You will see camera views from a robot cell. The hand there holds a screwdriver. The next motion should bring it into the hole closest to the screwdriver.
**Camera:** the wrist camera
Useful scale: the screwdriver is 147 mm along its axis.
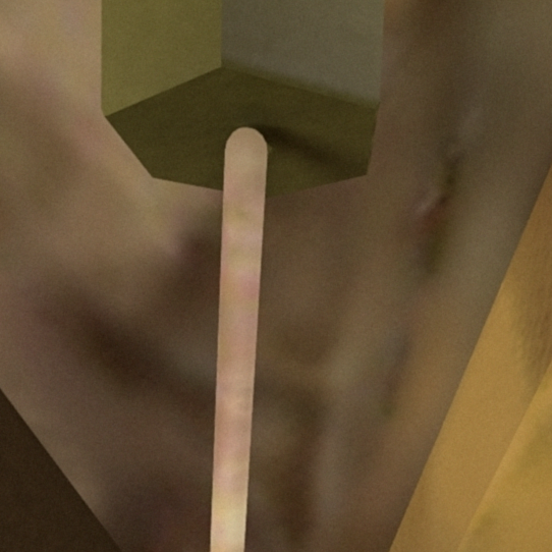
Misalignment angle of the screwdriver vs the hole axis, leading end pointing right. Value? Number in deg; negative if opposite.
1
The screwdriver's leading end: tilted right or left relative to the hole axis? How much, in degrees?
right, 1 degree
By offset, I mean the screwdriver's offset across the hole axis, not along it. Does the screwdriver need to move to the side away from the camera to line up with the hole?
Yes
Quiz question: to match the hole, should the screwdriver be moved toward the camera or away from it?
Away from it
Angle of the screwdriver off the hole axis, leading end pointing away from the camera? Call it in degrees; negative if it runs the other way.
-14
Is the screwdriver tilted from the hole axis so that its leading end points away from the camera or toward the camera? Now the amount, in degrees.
toward, 14 degrees
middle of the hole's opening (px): [248, 148]
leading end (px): [247, 127]
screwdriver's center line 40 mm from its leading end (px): [228, 518]
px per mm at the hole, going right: 9.8
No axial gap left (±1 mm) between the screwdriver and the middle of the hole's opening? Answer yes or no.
yes
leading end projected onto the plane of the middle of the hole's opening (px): [247, 121]
